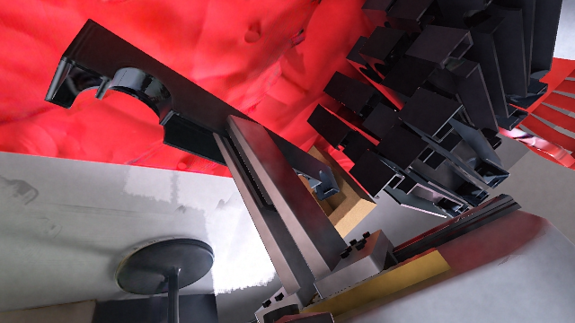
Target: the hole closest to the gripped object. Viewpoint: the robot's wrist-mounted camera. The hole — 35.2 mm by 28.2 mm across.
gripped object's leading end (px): [325, 183]
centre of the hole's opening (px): [327, 195]
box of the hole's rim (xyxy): [311, 174, 347, 217]
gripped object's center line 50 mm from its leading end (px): [297, 169]
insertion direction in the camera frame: [0.72, 0.31, 0.62]
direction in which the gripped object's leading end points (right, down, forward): [0.63, 0.32, 0.71]
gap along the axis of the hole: 3.0 mm
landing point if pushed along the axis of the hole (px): [327, 184]
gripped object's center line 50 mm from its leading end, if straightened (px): [291, 170]
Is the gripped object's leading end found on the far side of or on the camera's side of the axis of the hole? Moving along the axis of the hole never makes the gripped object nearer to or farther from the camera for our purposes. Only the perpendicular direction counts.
far side
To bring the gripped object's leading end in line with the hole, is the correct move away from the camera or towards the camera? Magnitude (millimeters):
towards, 4.9 mm
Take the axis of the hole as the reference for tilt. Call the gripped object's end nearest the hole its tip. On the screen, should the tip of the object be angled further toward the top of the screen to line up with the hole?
Yes
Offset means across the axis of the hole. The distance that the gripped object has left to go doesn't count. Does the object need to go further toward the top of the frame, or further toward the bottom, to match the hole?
Further toward the bottom
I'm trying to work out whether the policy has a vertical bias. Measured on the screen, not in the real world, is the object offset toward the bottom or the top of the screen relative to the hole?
Top
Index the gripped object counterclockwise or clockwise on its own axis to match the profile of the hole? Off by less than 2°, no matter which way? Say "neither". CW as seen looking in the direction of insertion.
counterclockwise
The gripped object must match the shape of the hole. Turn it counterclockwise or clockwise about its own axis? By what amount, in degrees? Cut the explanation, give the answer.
counterclockwise, 17°
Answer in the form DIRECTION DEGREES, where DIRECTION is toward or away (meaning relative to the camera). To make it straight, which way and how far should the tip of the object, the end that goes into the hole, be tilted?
toward 7
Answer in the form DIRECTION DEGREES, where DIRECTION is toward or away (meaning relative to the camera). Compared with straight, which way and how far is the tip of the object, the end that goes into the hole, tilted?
away 7
